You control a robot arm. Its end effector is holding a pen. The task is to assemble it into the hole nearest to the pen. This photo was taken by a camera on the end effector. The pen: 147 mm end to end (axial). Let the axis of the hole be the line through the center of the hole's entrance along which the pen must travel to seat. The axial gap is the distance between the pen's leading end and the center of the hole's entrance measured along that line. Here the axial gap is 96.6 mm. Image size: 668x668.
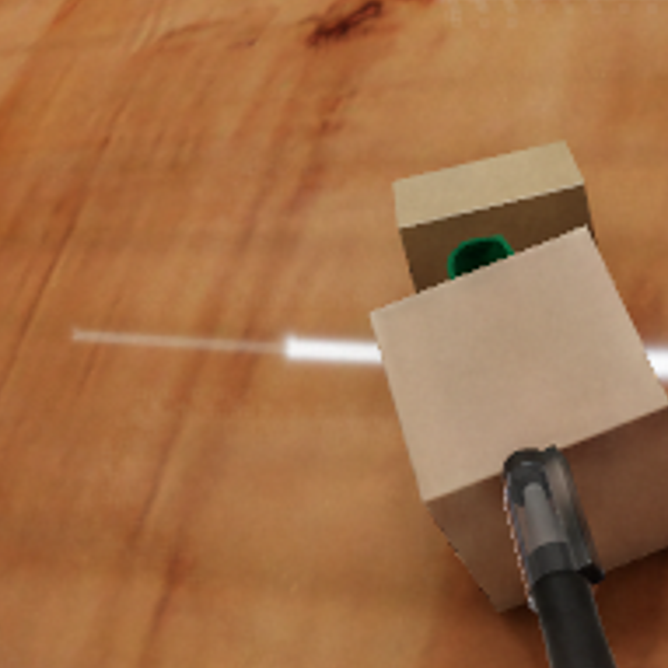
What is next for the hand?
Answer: It's lined up and straight, so slide it straight in.
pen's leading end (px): (531, 464)
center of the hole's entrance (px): (480, 262)
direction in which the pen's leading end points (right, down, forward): [-0.16, -0.41, 0.90]
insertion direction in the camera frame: [-0.14, -0.41, 0.90]
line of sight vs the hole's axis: 27°
